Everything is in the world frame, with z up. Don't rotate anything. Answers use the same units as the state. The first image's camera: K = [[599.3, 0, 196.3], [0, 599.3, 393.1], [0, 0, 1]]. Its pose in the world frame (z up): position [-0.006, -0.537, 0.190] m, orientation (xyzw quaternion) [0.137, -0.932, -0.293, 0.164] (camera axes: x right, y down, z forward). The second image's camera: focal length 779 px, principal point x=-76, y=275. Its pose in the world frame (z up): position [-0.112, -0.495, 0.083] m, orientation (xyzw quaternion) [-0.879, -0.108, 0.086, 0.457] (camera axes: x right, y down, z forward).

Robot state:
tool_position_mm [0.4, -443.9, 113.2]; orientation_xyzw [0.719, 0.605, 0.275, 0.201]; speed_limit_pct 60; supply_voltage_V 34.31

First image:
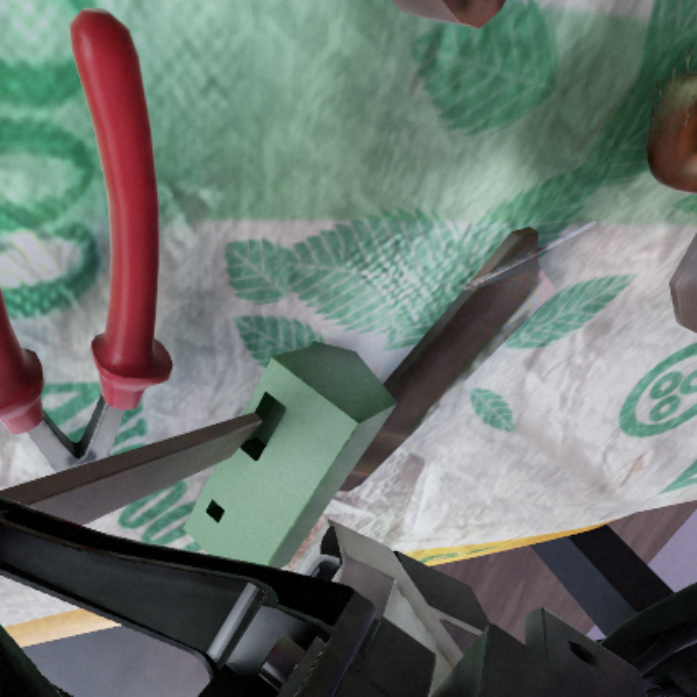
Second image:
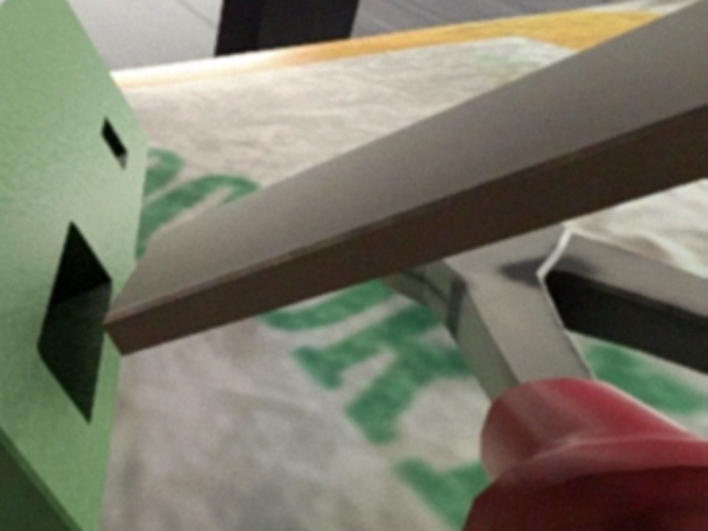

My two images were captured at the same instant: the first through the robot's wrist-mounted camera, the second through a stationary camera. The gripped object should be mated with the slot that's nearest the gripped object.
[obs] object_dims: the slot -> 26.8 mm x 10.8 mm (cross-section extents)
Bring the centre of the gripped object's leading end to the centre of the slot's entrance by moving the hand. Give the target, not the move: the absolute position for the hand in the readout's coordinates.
[-5.7, -448.6, 112.9]
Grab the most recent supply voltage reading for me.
34.31 V
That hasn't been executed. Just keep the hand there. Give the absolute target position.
[0.4, -443.9, 113.2]
